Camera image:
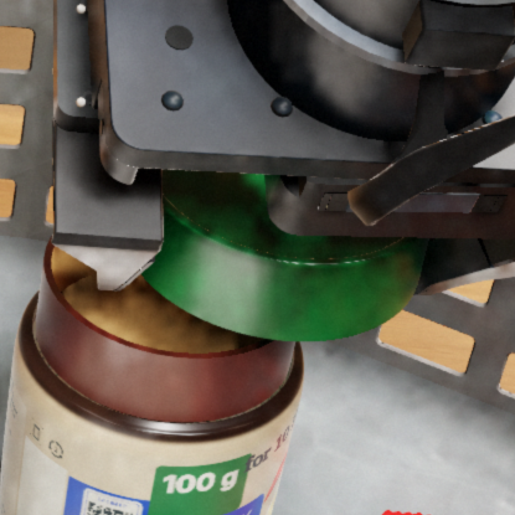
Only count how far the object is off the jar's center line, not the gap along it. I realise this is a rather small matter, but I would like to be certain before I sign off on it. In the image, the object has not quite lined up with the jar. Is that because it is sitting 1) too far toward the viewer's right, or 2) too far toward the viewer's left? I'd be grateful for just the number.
1
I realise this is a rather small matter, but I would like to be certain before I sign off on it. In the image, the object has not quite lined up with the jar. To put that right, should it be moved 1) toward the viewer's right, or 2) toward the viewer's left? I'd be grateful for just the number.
2
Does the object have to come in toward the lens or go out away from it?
in
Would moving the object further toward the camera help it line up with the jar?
Yes
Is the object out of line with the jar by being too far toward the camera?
No
